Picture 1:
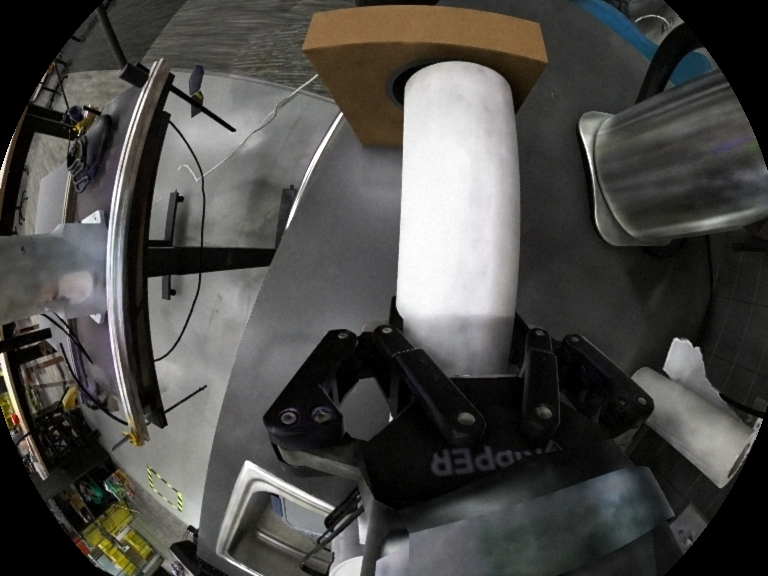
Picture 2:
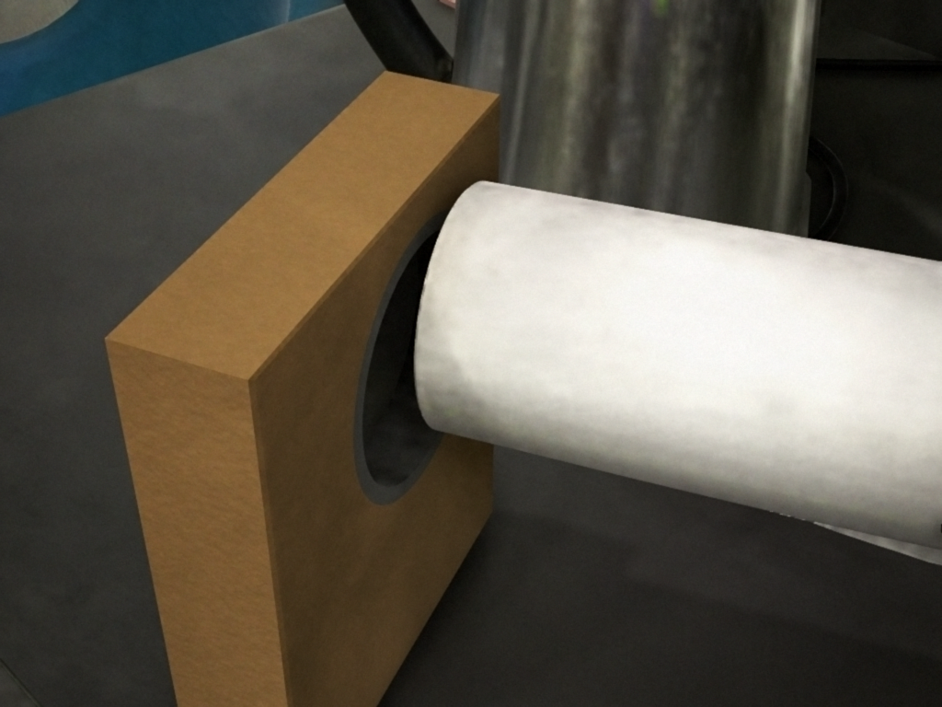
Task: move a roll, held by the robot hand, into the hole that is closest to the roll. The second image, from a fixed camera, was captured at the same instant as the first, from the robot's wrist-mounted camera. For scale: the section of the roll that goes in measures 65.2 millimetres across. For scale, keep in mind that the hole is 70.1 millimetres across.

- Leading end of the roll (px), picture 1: [457, 93]
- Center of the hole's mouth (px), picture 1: [444, 94]
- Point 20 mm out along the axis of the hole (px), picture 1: [443, 119]
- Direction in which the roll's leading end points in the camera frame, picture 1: [0.04, -0.99, -0.09]
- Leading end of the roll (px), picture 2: [459, 306]
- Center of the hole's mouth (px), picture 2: [422, 358]
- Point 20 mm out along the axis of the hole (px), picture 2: [492, 377]
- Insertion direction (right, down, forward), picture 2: [-0.92, -0.25, 0.31]
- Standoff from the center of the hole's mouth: 7.4 mm
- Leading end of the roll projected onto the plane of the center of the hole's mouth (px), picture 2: [433, 299]
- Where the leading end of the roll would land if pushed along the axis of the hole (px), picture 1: [458, 84]

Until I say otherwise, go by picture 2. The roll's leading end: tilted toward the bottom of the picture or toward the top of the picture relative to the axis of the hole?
Down

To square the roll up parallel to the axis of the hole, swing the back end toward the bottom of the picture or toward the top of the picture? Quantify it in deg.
3.1° down

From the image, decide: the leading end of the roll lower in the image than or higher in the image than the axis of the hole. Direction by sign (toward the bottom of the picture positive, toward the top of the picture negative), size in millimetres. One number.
-15.6

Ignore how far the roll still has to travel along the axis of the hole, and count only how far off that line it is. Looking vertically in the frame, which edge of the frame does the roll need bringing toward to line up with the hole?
The bottom edge

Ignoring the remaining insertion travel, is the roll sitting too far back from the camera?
No.

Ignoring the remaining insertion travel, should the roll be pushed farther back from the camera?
Yes.

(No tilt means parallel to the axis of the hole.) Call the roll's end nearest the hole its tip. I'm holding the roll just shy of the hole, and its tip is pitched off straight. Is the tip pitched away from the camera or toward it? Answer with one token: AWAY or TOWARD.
TOWARD

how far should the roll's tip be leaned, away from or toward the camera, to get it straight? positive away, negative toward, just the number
+1.6°

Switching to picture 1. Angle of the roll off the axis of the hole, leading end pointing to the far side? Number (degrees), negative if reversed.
1.2

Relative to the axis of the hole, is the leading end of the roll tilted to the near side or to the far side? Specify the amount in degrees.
1.2° to the far side
